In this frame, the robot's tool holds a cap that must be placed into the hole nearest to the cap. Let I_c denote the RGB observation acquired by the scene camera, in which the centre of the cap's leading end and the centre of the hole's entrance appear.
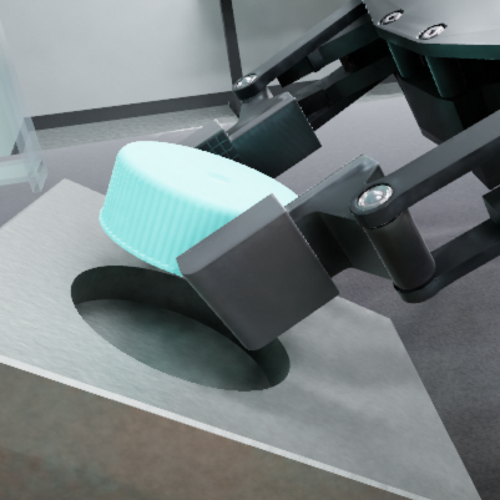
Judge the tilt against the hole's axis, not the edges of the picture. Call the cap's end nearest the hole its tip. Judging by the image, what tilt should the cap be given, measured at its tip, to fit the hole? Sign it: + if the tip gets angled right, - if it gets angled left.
-6°

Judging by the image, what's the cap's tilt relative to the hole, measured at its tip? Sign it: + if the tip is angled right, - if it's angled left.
6°

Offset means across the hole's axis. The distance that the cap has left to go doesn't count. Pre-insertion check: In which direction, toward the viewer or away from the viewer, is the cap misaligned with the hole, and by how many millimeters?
Away from the viewer, 8.1 mm

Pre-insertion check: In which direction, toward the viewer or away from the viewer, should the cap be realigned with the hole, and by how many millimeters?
Toward the viewer, 8.1 mm

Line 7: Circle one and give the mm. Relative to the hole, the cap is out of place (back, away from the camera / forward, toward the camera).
Back, away from the camera, 8.1 mm

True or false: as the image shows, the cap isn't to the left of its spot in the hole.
False

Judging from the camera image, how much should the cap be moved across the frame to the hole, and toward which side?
4.0 mm toward the right

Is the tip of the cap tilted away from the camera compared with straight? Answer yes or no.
yes
